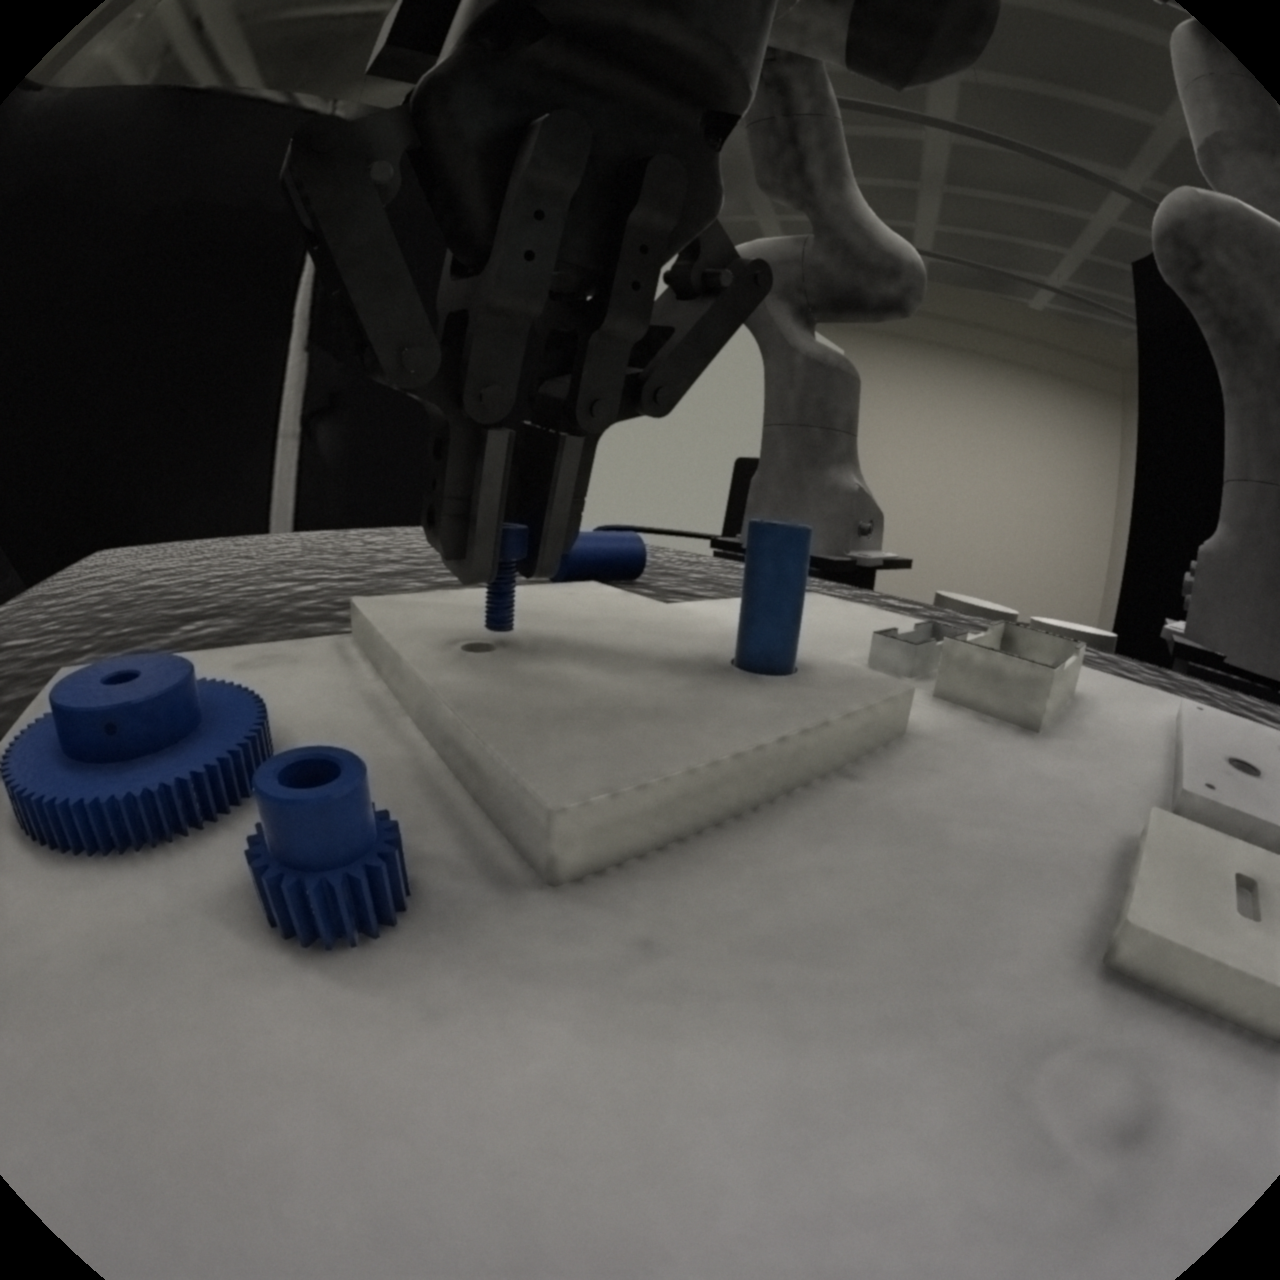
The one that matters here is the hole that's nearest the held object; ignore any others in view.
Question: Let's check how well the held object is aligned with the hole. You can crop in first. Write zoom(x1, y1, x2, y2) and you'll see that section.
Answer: zoom(400, 500, 600, 700)
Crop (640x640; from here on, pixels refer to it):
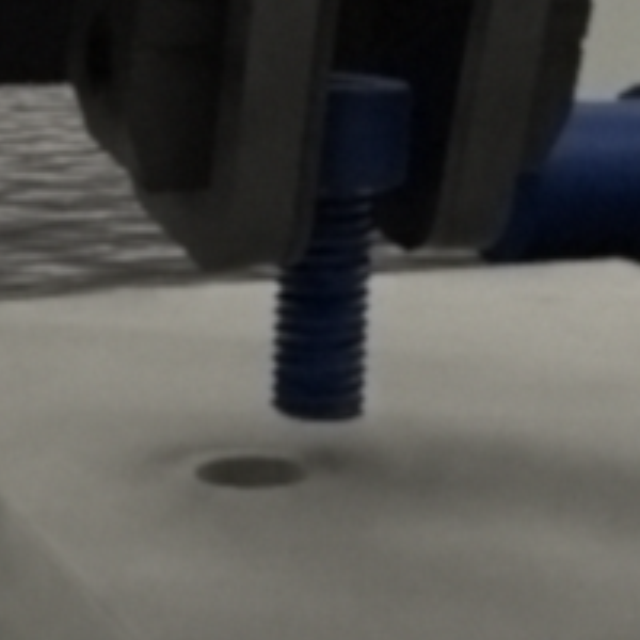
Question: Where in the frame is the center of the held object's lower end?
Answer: [317, 410]
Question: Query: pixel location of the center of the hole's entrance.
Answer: [252, 470]
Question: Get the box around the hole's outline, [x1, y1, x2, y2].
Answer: [195, 454, 309, 486]
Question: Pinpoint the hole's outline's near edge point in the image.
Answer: [251, 486]
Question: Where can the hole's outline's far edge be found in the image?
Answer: [253, 454]
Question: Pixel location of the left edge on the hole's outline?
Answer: [195, 470]
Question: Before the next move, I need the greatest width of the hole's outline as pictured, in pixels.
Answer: 114
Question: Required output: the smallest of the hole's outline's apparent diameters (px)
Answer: 32
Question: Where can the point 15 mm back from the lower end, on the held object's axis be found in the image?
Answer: [325, 226]
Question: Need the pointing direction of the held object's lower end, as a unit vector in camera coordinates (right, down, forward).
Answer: [-0.10, 0.96, 0.27]
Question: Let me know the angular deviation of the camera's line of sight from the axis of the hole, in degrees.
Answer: 73.8
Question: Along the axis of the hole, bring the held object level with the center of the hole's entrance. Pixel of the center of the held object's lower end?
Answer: [316, 451]
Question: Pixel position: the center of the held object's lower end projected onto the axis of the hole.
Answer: [252, 427]
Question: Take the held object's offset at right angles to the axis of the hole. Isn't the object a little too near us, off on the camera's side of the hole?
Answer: No
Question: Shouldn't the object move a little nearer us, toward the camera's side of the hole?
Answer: Yes
